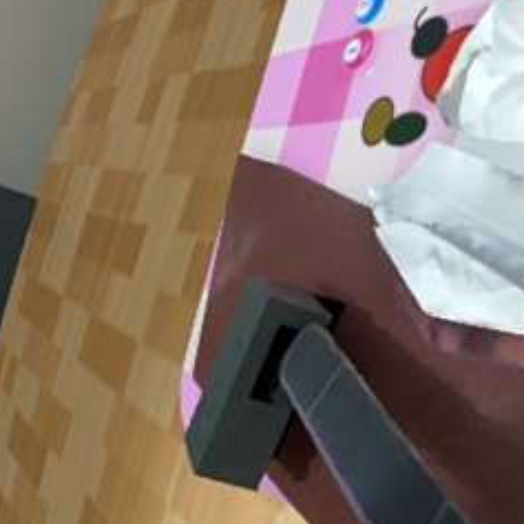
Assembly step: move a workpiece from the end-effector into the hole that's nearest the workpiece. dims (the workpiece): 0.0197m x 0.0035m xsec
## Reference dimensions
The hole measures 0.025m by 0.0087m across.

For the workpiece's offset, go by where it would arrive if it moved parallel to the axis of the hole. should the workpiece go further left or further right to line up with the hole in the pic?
further left

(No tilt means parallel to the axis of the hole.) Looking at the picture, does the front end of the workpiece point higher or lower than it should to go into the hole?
higher

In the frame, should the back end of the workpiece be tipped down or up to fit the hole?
up

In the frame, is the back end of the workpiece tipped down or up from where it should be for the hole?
down

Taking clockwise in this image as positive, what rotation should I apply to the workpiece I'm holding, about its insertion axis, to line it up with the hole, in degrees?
-10°

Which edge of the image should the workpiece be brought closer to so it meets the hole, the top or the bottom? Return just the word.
bottom

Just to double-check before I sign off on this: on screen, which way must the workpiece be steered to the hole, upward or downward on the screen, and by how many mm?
Downward, 6.6 mm
